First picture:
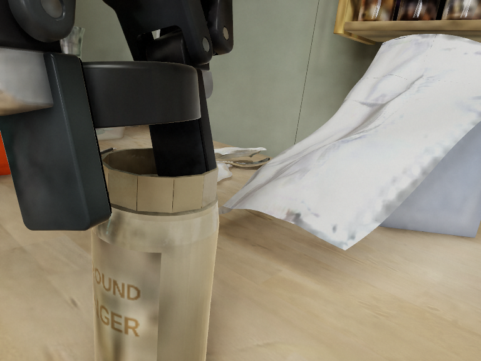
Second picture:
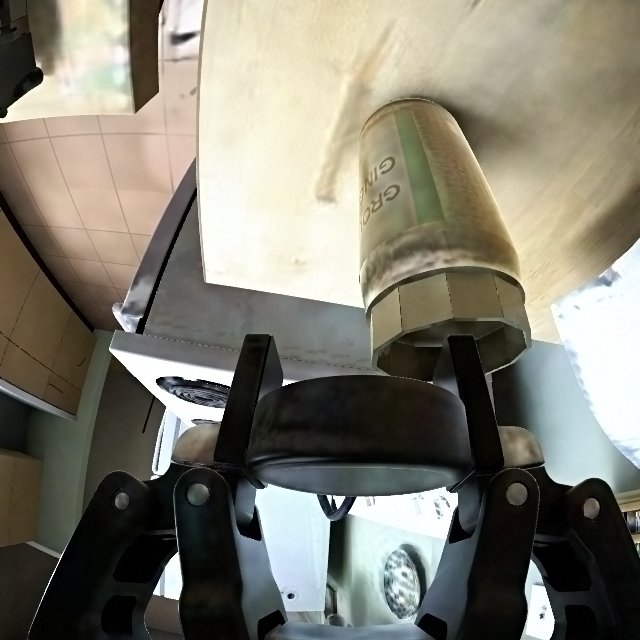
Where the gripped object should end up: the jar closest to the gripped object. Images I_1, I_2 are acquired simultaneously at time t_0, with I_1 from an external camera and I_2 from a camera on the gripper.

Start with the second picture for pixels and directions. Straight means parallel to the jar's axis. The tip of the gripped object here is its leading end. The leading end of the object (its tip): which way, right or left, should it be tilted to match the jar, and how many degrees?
Right, 2°
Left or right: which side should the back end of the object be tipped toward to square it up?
Left
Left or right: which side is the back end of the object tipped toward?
Right
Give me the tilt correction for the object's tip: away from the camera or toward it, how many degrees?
Toward the camera, 11°
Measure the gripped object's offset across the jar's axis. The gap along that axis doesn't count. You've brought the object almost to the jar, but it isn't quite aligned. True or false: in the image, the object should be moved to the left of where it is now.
False
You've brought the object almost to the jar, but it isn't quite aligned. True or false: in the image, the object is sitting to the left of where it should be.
True
